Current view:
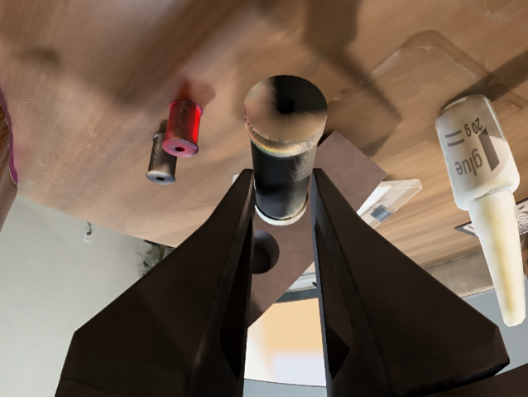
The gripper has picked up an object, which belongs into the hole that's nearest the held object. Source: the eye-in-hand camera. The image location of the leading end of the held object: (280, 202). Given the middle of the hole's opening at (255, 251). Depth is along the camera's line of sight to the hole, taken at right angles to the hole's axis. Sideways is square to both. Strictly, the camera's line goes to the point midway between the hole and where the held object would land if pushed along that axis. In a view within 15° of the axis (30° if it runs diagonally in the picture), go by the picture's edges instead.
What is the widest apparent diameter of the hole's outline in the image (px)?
48
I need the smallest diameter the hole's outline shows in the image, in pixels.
45
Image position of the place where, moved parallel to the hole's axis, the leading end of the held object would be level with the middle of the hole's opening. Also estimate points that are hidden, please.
(269, 223)
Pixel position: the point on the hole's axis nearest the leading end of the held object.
(264, 235)
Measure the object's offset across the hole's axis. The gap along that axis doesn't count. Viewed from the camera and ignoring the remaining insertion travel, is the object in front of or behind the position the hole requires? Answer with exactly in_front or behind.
behind
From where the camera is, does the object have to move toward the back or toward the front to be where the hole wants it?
front
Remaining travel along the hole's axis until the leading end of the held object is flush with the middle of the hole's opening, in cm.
Hard to tell from nearly end-on: about 2.20 to 3.90 cm. A side view would settle it.
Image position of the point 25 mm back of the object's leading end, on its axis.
(282, 173)
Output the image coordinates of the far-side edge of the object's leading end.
(291, 181)
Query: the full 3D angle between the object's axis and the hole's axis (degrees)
9
